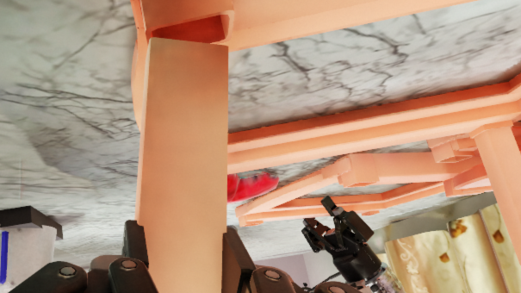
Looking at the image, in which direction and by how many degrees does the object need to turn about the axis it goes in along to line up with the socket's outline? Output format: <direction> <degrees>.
counterclockwise 13.7
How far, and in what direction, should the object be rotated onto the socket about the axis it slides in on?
13.7 degrees counterclockwise
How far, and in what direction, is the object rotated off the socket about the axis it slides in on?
13.7 degrees clockwise
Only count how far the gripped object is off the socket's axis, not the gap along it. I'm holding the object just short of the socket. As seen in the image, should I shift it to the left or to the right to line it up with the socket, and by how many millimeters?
To the right, 3.6 mm
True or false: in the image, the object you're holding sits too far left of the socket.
True
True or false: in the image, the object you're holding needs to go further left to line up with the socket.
False
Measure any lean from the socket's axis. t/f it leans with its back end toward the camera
true
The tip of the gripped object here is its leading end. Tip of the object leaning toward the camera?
No
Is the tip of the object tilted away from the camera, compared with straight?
Yes
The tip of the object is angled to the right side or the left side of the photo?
It is angled to the right side.
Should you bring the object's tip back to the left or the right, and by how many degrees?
The left, 11.2°
